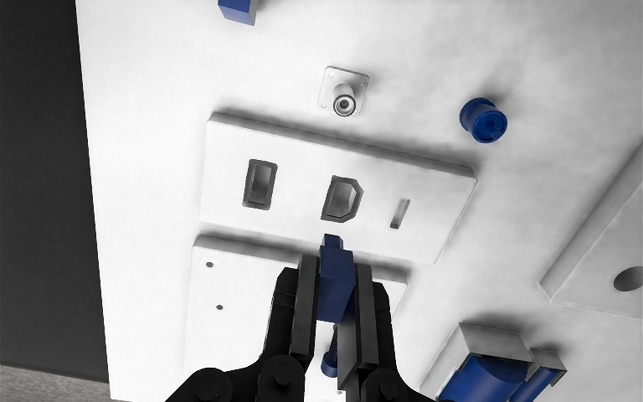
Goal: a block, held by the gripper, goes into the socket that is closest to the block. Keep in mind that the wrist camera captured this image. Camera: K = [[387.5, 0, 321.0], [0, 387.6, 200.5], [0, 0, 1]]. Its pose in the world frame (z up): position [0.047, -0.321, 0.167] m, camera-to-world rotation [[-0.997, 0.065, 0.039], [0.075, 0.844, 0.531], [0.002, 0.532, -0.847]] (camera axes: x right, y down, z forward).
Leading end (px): (329, 250)
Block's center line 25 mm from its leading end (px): (330, 298)
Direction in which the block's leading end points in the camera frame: [0.01, -0.55, 0.84]
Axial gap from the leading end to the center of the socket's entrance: 26 mm
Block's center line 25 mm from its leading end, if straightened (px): (330, 297)
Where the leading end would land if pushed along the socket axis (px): (328, 213)
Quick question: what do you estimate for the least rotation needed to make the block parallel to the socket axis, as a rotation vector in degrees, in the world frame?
[1, 0, 0]
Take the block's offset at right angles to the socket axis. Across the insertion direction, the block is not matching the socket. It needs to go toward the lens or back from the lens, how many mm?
Toward the lens, 6 mm.
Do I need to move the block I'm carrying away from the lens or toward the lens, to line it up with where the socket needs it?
I need to move it toward the lens.
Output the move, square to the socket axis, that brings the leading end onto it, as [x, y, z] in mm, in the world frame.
[-6.7, -6.0, 0.0]
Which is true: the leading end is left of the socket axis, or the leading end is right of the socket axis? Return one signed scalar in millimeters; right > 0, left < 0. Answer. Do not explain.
-7
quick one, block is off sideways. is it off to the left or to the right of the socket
to the left
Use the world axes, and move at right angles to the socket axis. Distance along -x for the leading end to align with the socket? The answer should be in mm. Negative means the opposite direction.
+7
